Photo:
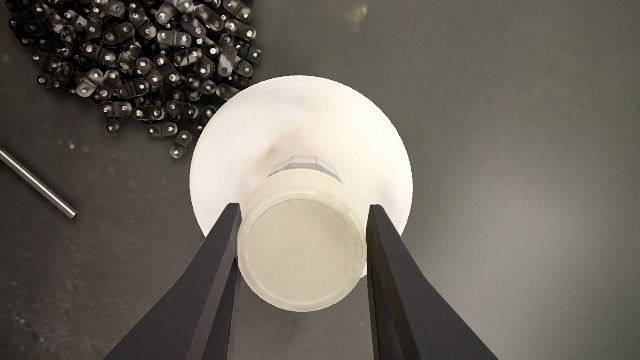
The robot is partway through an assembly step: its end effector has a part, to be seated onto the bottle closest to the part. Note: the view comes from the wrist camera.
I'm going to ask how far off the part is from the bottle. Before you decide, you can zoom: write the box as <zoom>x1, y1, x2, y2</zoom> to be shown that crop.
<zoom>190, 100, 430, 340</zoom>
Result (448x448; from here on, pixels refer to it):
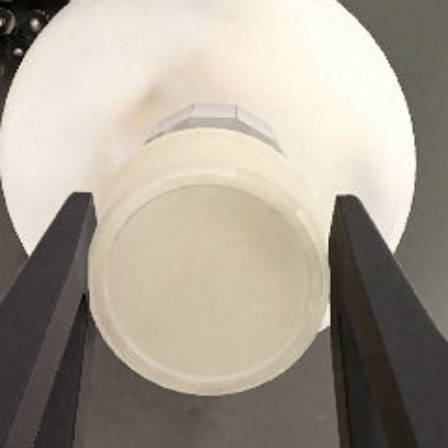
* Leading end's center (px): (209, 237)
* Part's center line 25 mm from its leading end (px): (207, 285)
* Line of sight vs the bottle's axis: 13 degrees
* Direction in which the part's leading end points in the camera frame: [-0.03, -0.19, 0.98]
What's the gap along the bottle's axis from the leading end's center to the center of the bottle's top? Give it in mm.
Can't tell exactly when looking along the axis: probably 0 to 16 mm. A side view would settle it.
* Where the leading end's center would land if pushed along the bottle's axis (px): (210, 229)
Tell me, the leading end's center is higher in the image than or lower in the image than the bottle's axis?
Lower
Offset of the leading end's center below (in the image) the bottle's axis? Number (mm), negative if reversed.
5
